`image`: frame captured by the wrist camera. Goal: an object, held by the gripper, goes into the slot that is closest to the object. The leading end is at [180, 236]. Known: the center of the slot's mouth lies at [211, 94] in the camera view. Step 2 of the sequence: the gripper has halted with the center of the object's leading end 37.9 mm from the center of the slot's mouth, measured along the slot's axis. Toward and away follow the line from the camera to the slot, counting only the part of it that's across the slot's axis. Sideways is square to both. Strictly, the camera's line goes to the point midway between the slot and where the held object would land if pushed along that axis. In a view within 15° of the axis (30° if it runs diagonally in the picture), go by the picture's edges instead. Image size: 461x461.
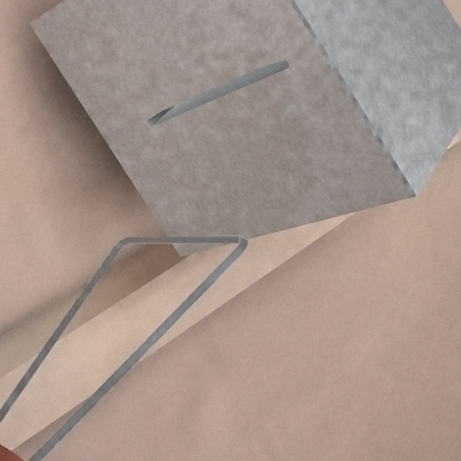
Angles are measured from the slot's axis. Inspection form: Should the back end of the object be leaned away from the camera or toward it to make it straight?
The back end should be leaned 17.1° toward the camera.
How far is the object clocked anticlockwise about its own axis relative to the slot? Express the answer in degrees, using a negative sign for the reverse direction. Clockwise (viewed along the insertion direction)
-1.2
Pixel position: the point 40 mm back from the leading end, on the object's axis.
[41, 415]
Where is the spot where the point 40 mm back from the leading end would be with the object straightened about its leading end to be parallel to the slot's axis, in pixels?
[46, 384]
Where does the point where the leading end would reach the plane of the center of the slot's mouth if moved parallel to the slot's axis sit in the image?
[272, 135]
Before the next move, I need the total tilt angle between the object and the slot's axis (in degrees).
17.8 degrees
